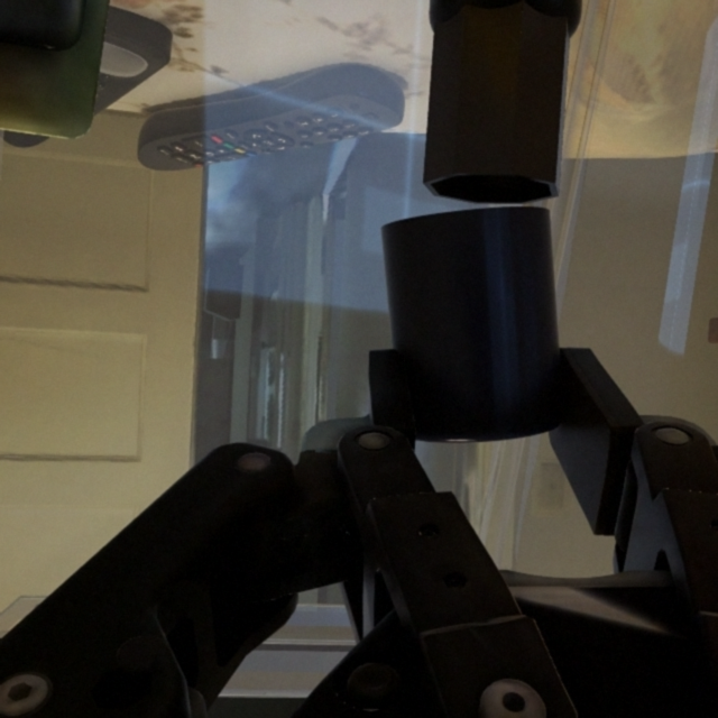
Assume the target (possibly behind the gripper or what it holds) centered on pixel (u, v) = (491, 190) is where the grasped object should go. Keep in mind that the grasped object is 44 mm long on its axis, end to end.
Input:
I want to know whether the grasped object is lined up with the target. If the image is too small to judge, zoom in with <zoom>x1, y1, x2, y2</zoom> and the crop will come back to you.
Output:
<zoom>260, 60, 700, 500</zoom>
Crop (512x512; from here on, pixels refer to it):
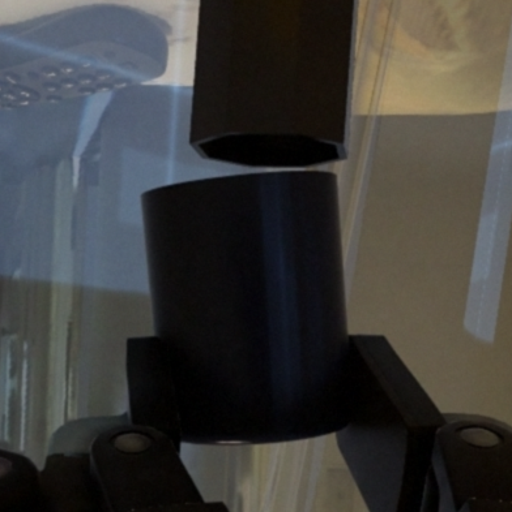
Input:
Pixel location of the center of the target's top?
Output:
(269,151)
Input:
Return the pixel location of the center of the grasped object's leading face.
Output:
(237,186)
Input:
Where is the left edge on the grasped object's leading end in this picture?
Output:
(140,196)
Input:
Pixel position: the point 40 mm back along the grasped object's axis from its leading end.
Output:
(255,409)
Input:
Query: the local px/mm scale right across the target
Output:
5.6
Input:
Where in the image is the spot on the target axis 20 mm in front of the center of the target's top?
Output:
(261,262)
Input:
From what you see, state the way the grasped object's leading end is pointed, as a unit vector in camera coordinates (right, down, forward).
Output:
[-0.09, -0.99, -0.05]
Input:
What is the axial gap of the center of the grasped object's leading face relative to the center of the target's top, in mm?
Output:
7.0 mm
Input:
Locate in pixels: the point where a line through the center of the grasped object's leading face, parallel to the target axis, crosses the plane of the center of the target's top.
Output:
(240,146)
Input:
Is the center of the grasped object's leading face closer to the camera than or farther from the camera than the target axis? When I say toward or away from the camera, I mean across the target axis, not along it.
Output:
Closer
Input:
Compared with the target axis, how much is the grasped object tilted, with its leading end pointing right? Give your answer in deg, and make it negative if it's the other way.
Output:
-8.6
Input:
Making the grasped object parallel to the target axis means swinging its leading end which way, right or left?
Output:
Right
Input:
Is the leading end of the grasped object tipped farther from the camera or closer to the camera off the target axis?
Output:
Closer
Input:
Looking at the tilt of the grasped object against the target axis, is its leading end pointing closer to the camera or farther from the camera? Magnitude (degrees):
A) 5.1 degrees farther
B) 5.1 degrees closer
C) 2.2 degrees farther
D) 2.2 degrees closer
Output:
B
